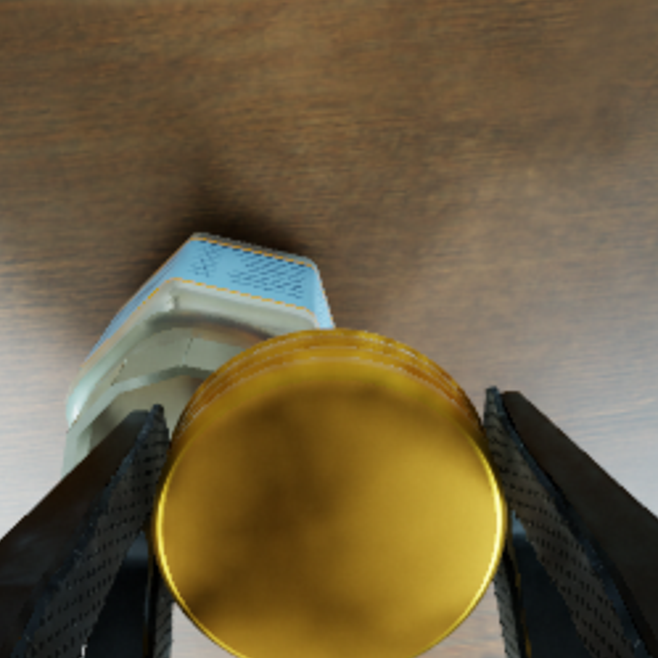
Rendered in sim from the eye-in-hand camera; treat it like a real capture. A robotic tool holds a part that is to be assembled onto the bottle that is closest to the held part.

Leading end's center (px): [329, 480]
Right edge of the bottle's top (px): [325, 499]
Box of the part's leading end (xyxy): [166, 326, 490, 619]
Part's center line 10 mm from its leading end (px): [330, 527]
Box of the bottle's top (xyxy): [61, 366, 325, 592]
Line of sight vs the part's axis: 30.8 degrees
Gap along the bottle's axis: 4.3 mm
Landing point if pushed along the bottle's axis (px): [329, 460]
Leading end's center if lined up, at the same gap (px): [188, 506]
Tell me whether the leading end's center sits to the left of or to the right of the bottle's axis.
Right
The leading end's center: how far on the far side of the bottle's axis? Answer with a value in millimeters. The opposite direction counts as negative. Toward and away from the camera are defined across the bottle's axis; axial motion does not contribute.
-6.1
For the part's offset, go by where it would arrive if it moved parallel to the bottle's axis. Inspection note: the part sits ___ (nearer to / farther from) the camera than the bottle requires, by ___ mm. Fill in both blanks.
Nearer to, 6.1 mm
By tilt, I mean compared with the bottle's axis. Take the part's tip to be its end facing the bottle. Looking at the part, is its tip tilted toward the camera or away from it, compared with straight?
away
